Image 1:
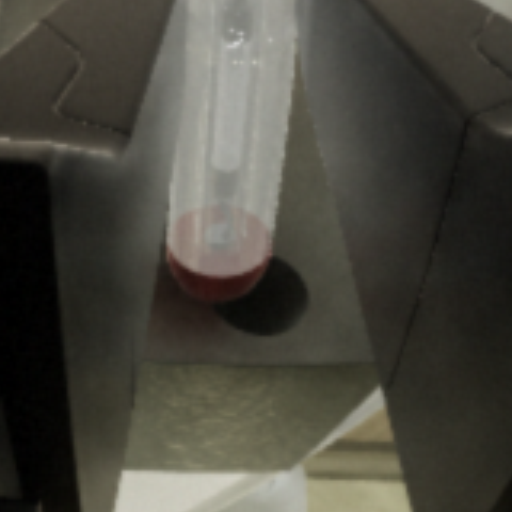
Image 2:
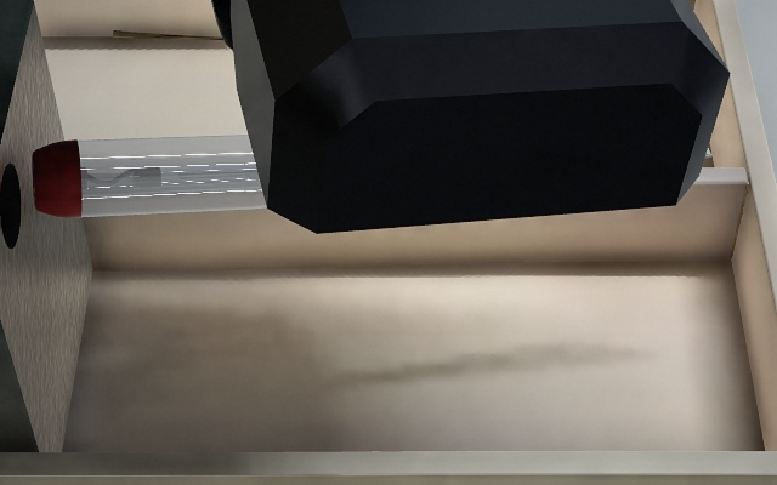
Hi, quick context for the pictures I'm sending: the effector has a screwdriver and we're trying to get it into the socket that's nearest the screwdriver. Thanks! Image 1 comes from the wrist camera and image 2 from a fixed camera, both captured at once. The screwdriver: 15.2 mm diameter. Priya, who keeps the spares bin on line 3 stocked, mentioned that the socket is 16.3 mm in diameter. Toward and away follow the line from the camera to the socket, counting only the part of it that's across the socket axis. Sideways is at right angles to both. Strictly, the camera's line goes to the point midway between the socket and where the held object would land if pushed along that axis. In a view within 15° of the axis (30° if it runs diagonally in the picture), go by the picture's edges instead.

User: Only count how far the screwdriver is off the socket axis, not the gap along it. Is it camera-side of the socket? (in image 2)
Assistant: No.

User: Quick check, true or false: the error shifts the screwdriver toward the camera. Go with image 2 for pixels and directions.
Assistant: False

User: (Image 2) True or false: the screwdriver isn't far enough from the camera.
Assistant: False

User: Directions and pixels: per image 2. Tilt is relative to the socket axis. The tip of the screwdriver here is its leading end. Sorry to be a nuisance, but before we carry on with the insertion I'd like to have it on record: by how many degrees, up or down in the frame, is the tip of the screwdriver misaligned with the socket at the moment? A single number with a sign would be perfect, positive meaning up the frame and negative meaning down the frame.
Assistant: -2°

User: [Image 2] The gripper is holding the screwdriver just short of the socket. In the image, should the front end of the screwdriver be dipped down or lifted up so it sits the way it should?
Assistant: up

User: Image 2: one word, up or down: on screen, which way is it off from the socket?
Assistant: up

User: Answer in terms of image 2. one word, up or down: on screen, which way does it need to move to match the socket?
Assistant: down

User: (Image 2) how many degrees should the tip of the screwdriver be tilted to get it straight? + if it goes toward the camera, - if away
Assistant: -15°
